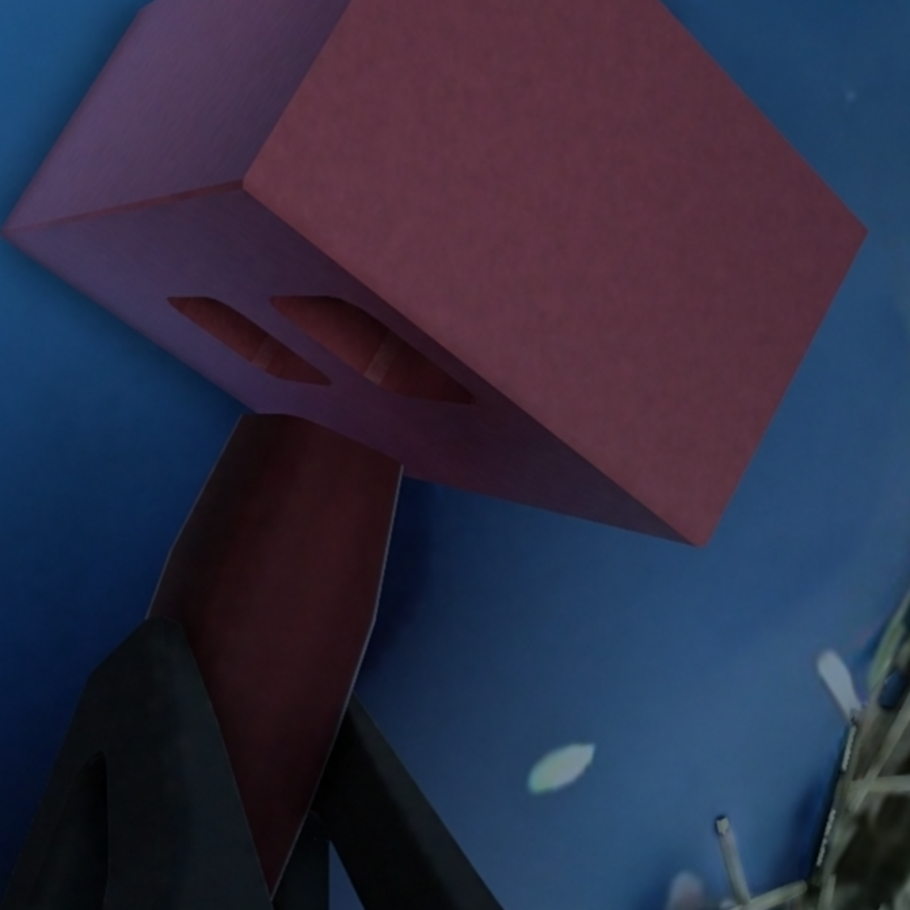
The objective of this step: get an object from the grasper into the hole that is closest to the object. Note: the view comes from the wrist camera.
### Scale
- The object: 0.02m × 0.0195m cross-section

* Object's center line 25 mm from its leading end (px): (247, 650)
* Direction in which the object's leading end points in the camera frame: [0.33, -0.93, 0.14]
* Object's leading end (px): (320, 439)
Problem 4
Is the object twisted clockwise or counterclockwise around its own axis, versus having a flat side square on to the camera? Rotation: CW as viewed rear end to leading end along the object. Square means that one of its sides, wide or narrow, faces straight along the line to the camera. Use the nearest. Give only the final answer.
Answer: Clockwise
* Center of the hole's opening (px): (369, 350)
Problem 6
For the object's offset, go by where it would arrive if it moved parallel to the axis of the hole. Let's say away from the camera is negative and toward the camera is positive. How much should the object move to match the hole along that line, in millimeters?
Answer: +2.4 mm
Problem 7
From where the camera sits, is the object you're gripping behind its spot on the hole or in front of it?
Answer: Behind
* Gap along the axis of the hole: 11.3 mm
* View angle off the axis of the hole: 76 deg
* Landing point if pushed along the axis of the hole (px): (369, 355)
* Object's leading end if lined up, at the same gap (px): (320, 435)
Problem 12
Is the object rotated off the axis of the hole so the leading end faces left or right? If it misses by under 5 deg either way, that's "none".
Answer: Left
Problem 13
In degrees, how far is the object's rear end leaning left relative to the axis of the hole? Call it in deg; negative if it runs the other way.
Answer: -11
